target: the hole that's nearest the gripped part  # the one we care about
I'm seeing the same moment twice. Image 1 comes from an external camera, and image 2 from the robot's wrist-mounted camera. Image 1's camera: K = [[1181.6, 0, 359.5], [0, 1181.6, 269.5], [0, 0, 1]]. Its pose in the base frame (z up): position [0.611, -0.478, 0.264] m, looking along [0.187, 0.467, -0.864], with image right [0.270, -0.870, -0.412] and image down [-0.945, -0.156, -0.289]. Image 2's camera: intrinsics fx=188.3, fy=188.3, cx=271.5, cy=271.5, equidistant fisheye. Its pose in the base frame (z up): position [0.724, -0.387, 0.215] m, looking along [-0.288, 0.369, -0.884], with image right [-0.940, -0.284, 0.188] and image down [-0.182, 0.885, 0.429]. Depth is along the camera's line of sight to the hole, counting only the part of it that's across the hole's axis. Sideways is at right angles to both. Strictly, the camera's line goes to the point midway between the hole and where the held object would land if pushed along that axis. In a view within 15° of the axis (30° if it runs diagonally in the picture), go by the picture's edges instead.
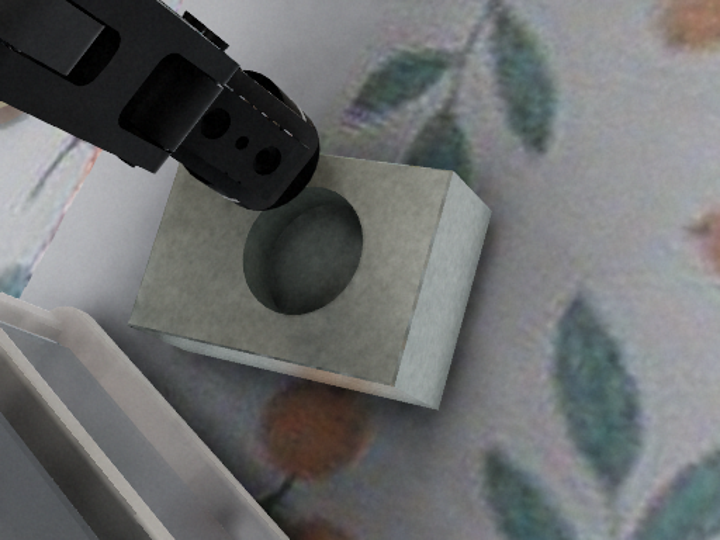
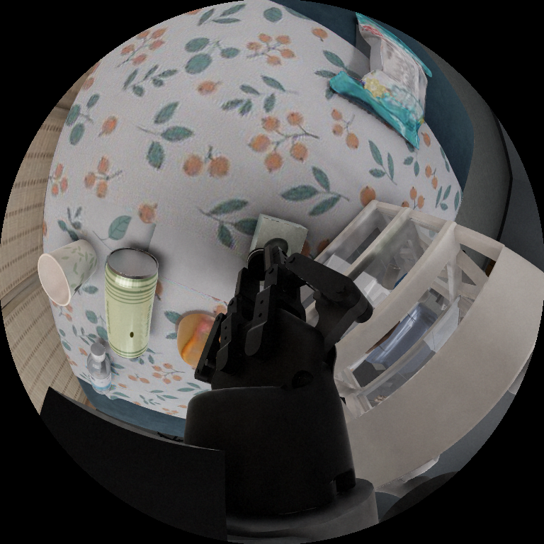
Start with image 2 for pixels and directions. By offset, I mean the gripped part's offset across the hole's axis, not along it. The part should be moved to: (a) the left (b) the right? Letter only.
b
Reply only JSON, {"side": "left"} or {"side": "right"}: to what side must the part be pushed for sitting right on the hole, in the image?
{"side": "right"}
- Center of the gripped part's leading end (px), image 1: [271, 159]
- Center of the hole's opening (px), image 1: [301, 249]
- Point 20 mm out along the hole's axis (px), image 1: [260, 222]
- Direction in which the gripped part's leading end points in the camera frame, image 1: [0.40, 0.29, 0.87]
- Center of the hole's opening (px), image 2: [276, 252]
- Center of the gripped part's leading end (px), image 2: [260, 259]
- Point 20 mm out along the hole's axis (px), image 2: [281, 259]
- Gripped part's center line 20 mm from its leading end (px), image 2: [262, 267]
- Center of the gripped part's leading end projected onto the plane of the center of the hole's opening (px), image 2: [258, 256]
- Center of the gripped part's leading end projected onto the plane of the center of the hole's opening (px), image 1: [291, 175]
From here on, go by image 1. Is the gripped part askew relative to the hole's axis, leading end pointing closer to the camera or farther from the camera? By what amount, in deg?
Farther, 1°
